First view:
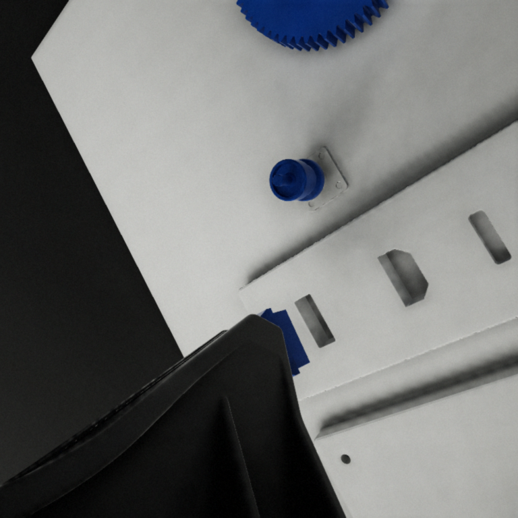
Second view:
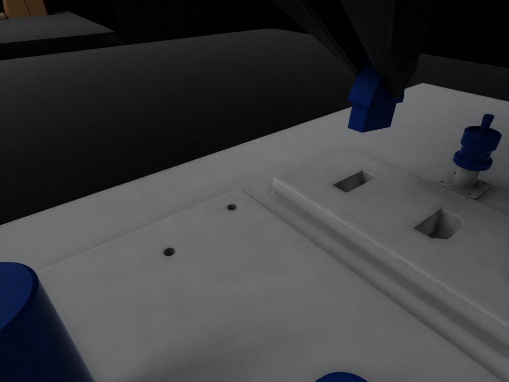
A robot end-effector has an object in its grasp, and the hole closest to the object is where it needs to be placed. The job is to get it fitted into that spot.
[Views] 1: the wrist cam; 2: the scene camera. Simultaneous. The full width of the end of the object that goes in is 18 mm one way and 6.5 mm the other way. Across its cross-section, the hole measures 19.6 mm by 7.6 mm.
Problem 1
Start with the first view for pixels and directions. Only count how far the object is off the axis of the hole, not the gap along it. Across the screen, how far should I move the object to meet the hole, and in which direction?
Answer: 1.7 mm to the left
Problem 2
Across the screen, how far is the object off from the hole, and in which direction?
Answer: 1.7 mm to the right
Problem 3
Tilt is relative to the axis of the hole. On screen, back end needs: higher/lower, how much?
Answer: Lower, 5.9°
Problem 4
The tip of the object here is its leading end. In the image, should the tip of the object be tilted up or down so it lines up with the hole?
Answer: up
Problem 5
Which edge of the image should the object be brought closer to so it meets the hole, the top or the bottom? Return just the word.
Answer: bottom
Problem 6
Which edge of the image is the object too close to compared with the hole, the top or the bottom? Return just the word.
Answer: top
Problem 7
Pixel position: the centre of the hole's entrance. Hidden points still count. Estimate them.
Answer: [314, 321]
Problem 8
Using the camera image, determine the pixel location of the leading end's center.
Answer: [290, 339]
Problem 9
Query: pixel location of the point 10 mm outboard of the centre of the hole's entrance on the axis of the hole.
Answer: [303, 329]
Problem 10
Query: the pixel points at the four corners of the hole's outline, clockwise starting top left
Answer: [293, 301], [309, 293], [336, 340], [319, 348]
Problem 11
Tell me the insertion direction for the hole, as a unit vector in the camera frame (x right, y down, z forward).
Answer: [0.49, -0.16, 0.86]
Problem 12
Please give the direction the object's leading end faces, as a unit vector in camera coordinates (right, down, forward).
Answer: [0.57, -0.05, 0.82]
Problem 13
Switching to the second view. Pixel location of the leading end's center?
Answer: [369, 127]
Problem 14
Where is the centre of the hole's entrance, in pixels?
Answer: [354, 180]
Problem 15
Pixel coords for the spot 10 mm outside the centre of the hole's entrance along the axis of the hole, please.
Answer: [358, 159]
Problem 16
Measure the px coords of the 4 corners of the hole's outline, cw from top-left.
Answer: [332, 184], [362, 170], [376, 176], [346, 192]
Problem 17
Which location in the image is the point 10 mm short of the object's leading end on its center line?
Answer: [375, 100]
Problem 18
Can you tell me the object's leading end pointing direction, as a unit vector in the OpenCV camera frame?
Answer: [-0.07, 0.89, 0.45]
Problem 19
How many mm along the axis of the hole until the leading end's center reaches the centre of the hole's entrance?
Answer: 24.6 mm
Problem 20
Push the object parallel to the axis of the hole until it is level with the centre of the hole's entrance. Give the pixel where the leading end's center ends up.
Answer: [359, 182]
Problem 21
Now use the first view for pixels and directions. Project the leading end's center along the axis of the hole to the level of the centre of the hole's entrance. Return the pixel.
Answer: [318, 317]
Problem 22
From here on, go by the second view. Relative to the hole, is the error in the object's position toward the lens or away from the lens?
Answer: Toward the lens
